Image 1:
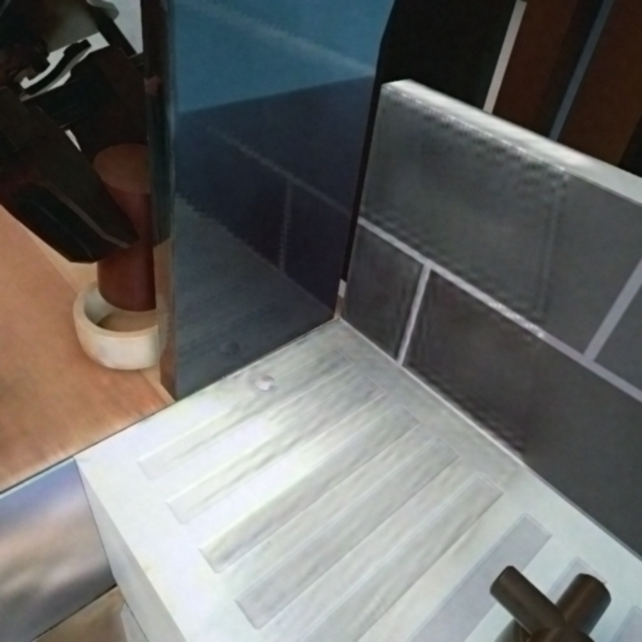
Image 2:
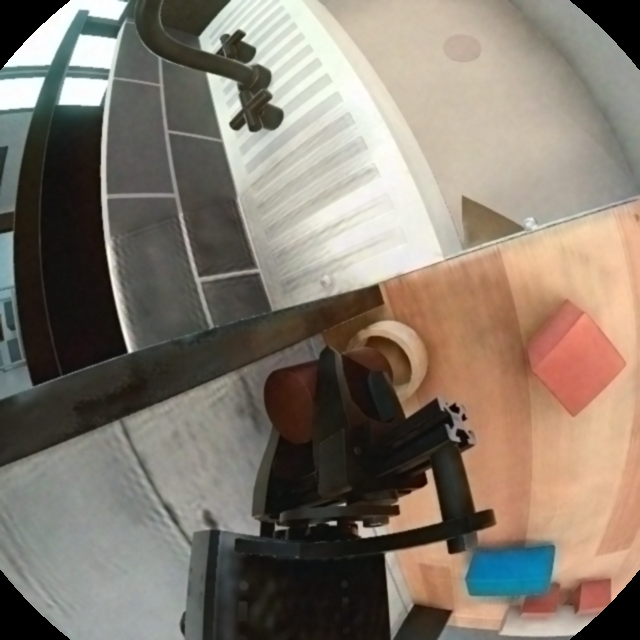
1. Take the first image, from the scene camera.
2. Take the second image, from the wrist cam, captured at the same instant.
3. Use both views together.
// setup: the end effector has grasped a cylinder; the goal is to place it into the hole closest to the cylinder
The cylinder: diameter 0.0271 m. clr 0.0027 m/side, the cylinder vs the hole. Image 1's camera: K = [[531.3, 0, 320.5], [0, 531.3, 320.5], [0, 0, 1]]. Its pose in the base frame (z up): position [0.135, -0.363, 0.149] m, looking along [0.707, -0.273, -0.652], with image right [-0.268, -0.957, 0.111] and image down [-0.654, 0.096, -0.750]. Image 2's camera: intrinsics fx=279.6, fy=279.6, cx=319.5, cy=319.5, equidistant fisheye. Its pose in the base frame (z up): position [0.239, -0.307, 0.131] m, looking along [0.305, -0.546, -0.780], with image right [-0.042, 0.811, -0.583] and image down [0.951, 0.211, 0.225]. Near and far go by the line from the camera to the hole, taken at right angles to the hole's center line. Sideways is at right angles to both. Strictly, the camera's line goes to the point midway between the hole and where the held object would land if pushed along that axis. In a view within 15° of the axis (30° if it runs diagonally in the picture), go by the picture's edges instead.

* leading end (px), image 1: (136, 285)
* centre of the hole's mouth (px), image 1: (131, 301)
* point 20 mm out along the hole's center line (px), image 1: (124, 257)
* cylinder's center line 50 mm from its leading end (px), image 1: (141, 169)
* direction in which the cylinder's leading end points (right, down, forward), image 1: [-0.27, 0.67, 0.69]
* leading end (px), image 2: (368, 375)
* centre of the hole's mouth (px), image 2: (379, 368)
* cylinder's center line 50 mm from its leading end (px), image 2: (288, 407)
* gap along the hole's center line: 6 mm
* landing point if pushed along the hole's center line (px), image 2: (373, 370)
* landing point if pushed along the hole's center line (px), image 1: (138, 298)
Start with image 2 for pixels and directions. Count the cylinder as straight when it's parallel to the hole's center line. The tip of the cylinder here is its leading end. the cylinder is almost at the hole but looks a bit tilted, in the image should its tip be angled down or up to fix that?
its tip should be angled up.
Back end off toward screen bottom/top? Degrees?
Toward screen top, 10°
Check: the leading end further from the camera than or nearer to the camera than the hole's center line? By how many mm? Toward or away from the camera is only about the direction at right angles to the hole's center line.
further, 3 mm
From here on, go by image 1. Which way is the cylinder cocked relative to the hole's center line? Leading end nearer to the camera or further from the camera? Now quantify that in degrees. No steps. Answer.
further, 8 degrees
